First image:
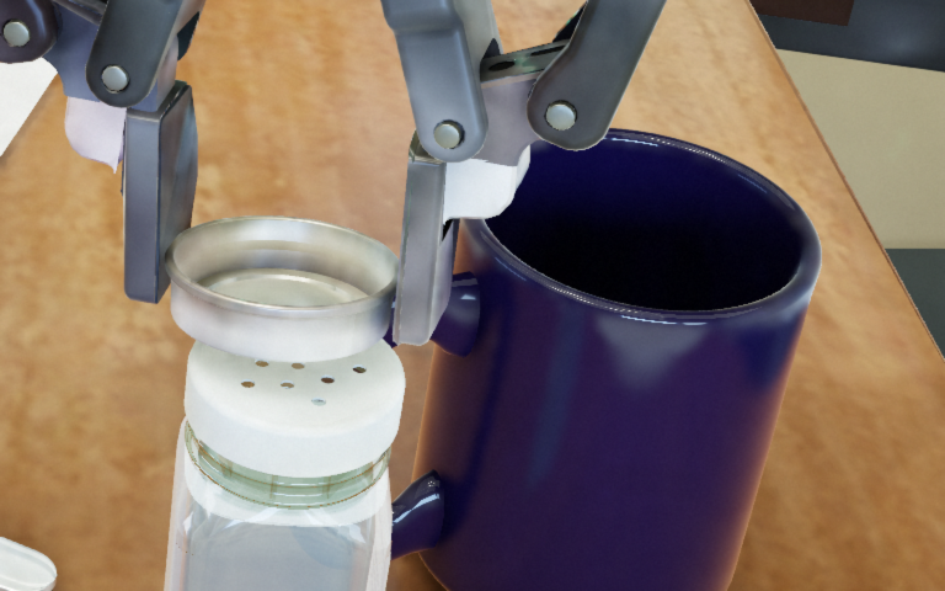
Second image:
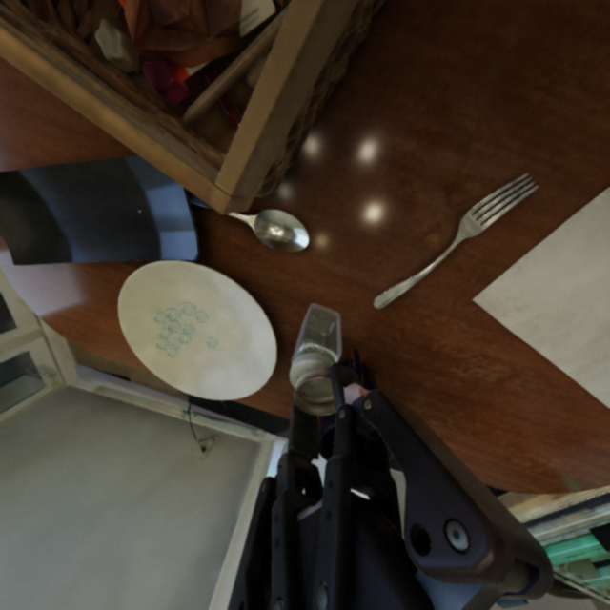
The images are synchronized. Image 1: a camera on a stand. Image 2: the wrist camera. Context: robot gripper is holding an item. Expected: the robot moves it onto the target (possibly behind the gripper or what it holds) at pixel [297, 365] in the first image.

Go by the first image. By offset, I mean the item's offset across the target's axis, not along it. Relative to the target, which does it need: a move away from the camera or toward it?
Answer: toward
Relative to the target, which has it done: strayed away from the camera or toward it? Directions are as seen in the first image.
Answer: away
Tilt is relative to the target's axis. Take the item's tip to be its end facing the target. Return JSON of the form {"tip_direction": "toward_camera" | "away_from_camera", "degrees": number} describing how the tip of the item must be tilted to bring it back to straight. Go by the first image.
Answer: {"tip_direction": "away_from_camera", "degrees": 10.2}
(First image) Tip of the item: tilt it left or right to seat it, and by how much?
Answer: Left by 1.9°
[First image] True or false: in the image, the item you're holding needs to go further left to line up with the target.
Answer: False
